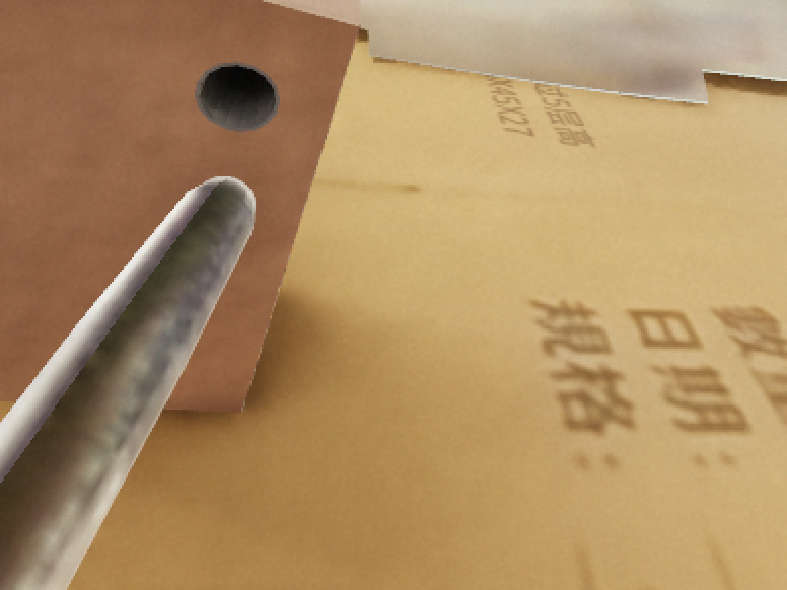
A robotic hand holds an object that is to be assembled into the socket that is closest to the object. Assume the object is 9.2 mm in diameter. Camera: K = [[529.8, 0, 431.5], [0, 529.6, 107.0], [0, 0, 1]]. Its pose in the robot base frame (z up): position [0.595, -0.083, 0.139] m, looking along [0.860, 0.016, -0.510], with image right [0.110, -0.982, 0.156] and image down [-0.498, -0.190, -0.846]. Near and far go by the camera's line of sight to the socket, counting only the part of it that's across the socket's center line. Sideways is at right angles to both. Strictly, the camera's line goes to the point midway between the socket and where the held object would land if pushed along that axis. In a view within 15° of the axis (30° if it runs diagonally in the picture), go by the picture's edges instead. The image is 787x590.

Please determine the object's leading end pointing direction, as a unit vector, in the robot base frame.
[1.00, 0.02, 0.00]

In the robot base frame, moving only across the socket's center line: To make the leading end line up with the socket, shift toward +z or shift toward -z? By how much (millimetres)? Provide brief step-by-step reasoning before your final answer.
Move to the right ≈ -2.6 mm, along [0.24, -0.94, -0.25]
Move further from the camera ≈ 0.6 mm, along [-0.06, 0.24, -0.97]
z: -2.6 × -0.25 + 0.6 × -0.97 = 0.1 mm
Answer: +z, 0.1 mm

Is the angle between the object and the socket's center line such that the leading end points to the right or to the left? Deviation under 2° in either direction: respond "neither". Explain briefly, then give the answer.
Leading end at (231, 193)
30 mm back along its center line: (48, 475)
If it were straight, that would be at (154, 481)
The difference has a component of 108.1 px to the left
At about 16.13 px/mm, that's 108.1 / 16.13 = 6.7 mm
Its tail end leans asin(6.7 / 30) = 13° that way, so its leading end points to the right
Answer: Right

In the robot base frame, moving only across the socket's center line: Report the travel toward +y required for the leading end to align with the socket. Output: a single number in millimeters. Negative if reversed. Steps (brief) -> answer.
Move to the right ≈ -2.6 mm, along [0.24, -0.94, -0.25]
Move further from the camera ≈ 0.6 mm, along [-0.06, 0.24, -0.97]
y: -2.6 × -0.94 + 0.6 × 0.24 = 2.6 mm
Answer: +2.6

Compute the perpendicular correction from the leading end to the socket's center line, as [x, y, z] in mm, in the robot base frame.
[-0.7, 2.6, 0.1]

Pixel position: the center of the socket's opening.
(238, 98)

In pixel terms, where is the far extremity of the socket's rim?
(229, 127)

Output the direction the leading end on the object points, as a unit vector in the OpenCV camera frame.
[0.09, -0.50, 0.86]

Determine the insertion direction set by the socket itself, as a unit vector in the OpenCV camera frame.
[-0.14, -0.53, 0.84]

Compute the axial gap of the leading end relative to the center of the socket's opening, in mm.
21.2 mm

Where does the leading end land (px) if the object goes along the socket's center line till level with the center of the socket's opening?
(256, 99)
